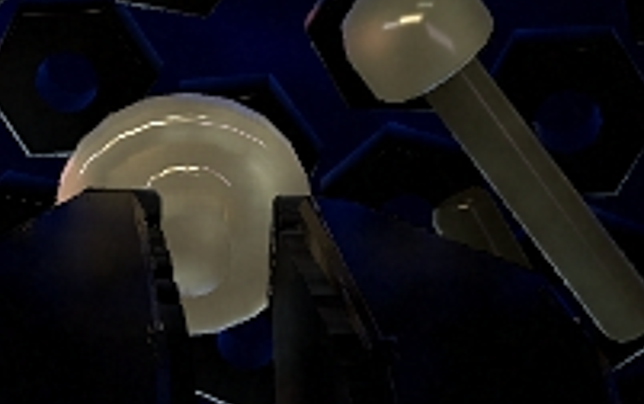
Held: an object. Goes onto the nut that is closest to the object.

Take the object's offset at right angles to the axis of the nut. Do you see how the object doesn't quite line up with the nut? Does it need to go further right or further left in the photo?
It needs to go further right.

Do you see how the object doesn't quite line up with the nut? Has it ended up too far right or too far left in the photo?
It's ended up too far left.

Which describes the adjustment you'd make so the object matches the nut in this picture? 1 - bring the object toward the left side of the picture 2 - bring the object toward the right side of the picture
2

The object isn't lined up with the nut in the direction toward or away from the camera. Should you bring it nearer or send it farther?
Nearer

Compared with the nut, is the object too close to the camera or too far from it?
Too far

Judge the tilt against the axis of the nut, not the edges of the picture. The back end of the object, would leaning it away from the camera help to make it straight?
No

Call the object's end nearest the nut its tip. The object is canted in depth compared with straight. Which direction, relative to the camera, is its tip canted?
Toward the camera

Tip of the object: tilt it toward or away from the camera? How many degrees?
Away, 7°

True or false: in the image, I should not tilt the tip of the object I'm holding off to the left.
True
